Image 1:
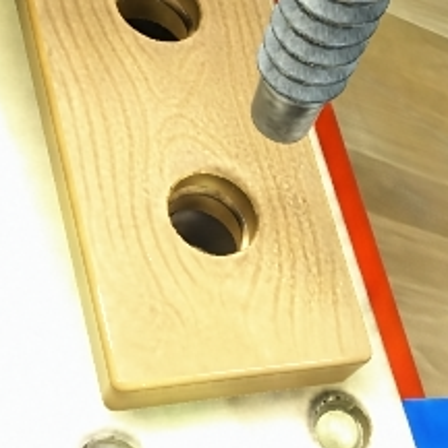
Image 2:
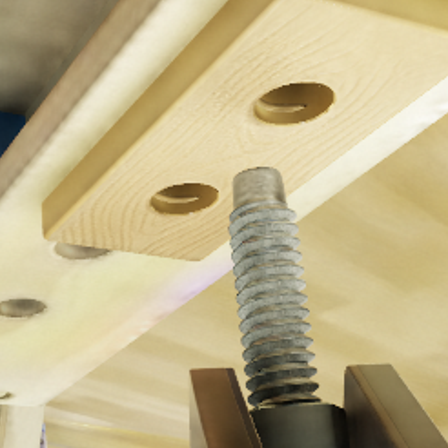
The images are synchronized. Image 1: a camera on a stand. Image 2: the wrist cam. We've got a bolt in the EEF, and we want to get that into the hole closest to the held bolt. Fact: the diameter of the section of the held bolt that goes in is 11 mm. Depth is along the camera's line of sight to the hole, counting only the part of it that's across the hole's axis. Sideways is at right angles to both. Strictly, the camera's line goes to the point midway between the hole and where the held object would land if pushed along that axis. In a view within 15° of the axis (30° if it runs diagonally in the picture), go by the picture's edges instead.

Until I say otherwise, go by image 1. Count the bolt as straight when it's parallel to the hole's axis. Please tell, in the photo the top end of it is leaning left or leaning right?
left

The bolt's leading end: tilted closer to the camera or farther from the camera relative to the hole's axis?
closer

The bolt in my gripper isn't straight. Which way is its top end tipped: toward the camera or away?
Away from the camera.

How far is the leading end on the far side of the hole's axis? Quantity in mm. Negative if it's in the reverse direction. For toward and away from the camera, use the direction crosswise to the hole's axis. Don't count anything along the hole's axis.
7.6

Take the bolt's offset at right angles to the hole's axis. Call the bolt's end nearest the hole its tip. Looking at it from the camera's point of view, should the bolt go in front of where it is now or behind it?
front

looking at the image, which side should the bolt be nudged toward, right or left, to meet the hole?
left

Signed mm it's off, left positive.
-2.4 mm
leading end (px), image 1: [278, 120]
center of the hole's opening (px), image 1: [213, 212]
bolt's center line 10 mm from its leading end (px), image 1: [308, 52]
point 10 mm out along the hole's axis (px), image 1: [236, 165]
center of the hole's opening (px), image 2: [294, 105]
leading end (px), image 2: [256, 175]
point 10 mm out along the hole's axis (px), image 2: [302, 156]
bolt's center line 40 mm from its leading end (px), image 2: [284, 406]
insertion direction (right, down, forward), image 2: [-0.06, -0.93, 0.36]
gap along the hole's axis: 12.4 mm
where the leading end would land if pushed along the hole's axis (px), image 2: [247, 112]
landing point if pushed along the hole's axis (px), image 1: [246, 183]

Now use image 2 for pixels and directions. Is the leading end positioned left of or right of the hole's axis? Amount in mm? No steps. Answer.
left, 8.0 mm

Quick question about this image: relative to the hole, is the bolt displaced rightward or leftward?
It's displaced leftward.
